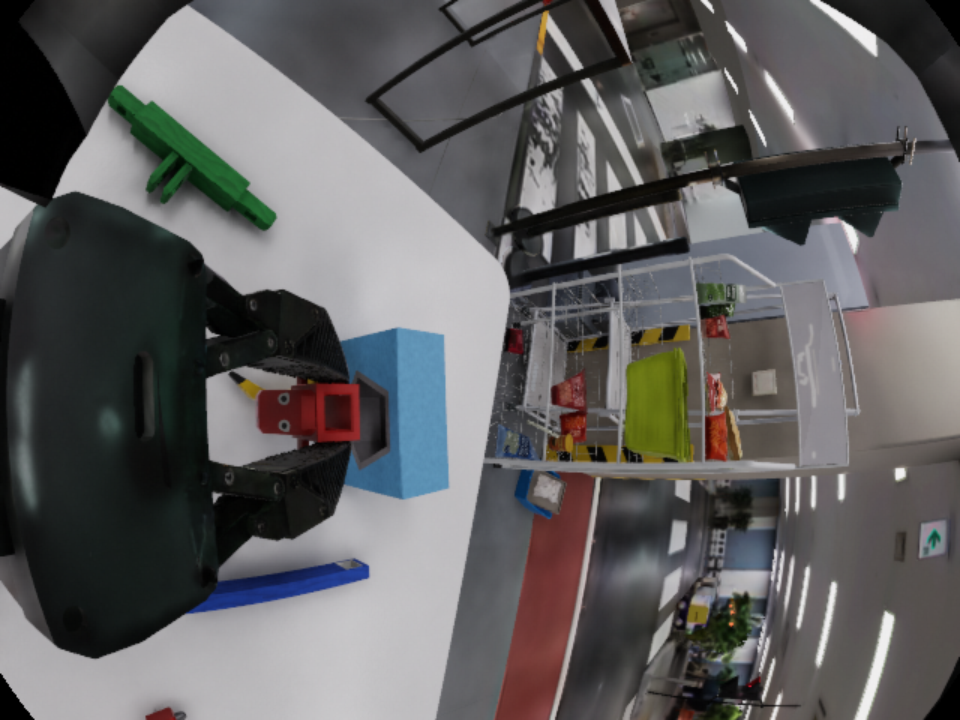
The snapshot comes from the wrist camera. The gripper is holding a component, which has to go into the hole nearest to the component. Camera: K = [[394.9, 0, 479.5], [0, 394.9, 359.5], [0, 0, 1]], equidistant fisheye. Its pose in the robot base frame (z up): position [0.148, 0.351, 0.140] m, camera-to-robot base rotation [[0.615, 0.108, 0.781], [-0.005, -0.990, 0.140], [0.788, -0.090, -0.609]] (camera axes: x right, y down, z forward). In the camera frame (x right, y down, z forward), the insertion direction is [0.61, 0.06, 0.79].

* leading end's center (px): [343, 411]
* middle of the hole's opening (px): [367, 420]
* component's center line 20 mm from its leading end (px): [309, 412]
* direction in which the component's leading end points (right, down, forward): [0.66, 0.06, 0.75]
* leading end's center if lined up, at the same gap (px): [333, 422]
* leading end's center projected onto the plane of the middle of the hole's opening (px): [378, 410]
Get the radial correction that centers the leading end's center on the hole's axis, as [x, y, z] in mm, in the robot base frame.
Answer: [0.3, -6.0, -10.8]
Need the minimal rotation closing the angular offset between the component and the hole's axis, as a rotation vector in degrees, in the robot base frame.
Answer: [0, 4, 0]
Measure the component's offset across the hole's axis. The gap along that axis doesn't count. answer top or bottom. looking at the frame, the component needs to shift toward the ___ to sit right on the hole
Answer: bottom
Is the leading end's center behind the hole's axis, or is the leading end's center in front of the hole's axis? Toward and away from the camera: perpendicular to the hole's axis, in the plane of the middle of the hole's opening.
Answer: in front
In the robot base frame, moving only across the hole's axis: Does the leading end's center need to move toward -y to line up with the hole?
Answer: yes
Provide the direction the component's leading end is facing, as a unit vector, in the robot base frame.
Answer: [1.00, 0.04, 0.06]
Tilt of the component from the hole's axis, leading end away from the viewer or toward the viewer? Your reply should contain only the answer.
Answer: toward
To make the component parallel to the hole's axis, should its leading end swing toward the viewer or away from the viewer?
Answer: away
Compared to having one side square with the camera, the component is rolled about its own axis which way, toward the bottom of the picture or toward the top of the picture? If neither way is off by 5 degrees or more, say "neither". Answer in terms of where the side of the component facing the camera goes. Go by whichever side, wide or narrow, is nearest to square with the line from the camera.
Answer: neither
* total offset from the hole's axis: 12.3 mm
